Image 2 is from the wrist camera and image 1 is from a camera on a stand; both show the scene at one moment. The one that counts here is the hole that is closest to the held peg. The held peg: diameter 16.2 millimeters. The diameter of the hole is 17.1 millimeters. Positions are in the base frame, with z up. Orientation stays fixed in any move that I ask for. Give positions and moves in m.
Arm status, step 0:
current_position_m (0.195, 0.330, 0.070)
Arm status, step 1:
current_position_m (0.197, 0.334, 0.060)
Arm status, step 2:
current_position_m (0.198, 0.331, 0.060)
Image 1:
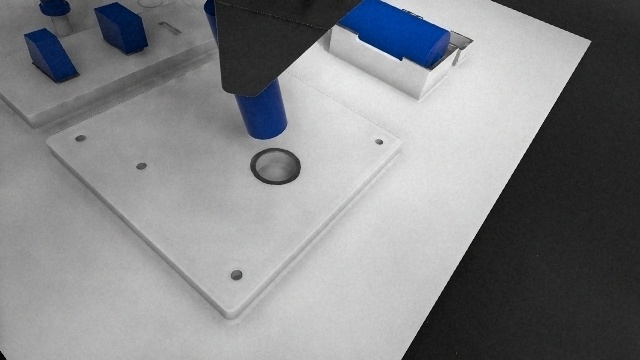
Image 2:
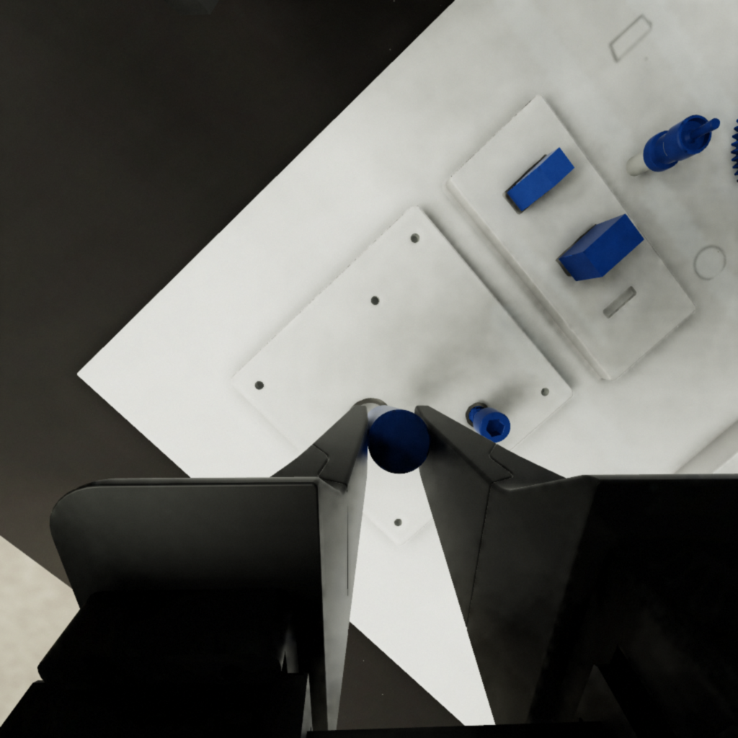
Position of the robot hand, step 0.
(0.195, 0.330, 0.070)
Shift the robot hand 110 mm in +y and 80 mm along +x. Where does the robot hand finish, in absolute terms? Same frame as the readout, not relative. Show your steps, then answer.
Now at (0.198, 0.331, 0.060)
Move by (0.080, 0.110, 0.000)
x: 0.198 + 0.080 = 0.278
y: 0.331 + 0.110 = 0.441
z: 0.060 + 0.000 = 0.060
Answer: (0.278, 0.441, 0.060)
